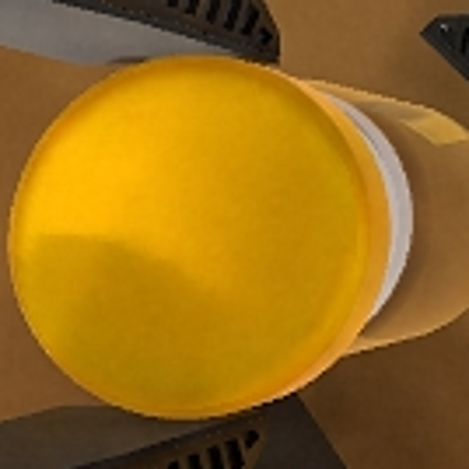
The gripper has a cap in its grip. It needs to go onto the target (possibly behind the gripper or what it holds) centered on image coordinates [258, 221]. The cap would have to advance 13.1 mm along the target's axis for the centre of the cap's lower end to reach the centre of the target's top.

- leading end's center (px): x=221, y=235
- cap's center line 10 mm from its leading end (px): x=190, y=234
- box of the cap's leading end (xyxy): [49, 63, 394, 410]
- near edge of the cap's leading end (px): x=394, y=232
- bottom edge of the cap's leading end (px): x=218, y=410
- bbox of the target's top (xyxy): [122, 82, 395, 361]
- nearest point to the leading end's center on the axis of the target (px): x=218, y=221
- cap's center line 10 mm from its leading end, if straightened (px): x=188, y=236
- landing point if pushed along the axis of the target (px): x=260, y=234
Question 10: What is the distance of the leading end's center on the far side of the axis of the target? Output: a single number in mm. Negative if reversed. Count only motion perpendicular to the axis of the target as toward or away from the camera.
-0.4
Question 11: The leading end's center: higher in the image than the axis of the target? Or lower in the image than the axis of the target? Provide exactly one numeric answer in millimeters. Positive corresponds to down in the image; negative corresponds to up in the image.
1.8
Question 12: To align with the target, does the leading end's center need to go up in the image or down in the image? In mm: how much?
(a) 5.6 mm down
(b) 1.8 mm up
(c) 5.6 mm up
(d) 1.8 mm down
b
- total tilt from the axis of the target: 2 deg
